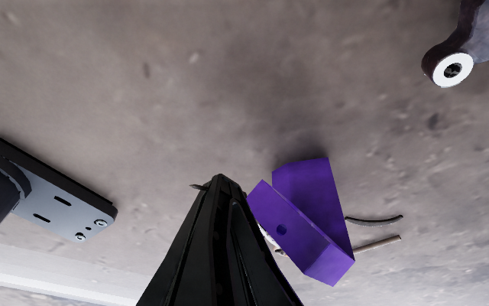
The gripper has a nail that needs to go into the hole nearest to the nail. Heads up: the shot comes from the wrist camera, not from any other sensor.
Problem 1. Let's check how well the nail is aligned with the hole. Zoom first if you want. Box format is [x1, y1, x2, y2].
[180, 130, 290, 240]
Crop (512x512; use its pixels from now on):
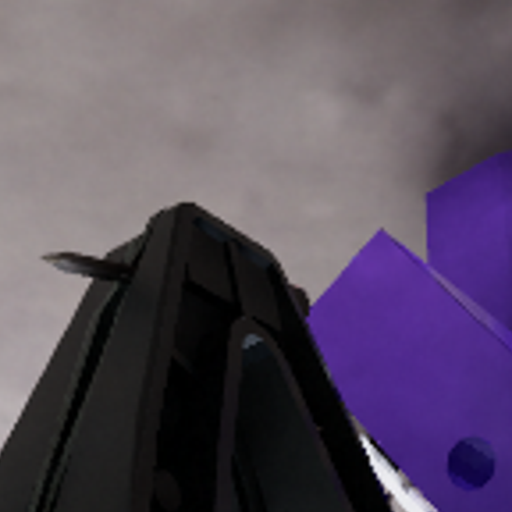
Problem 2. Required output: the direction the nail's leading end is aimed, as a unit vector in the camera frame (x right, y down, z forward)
[0.55, 0.23, 0.81]
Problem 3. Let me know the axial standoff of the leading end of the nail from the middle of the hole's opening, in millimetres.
30.4 mm
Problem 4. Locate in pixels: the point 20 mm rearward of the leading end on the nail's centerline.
(158, 280)
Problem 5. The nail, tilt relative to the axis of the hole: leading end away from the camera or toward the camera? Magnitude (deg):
away, 9 degrees
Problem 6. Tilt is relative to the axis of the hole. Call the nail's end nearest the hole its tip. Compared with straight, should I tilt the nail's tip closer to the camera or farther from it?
Closer to the camera.
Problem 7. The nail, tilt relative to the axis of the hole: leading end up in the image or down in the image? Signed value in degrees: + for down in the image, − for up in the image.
-12
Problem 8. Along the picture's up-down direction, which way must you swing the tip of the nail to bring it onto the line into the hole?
Downward
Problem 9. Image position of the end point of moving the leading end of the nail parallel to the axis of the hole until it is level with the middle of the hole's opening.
(444, 407)
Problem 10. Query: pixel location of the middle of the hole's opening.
(471, 463)
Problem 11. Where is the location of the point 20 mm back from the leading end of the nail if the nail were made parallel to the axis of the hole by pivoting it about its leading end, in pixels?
(160, 220)
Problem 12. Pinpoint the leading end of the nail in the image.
(292, 307)
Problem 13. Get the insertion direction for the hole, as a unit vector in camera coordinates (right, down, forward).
[0.55, 0.47, 0.69]
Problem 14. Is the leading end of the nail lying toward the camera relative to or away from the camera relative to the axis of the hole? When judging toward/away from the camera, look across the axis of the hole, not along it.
away
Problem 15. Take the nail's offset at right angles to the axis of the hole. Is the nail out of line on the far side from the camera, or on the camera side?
On the far side from the camera, 6.4 mm.
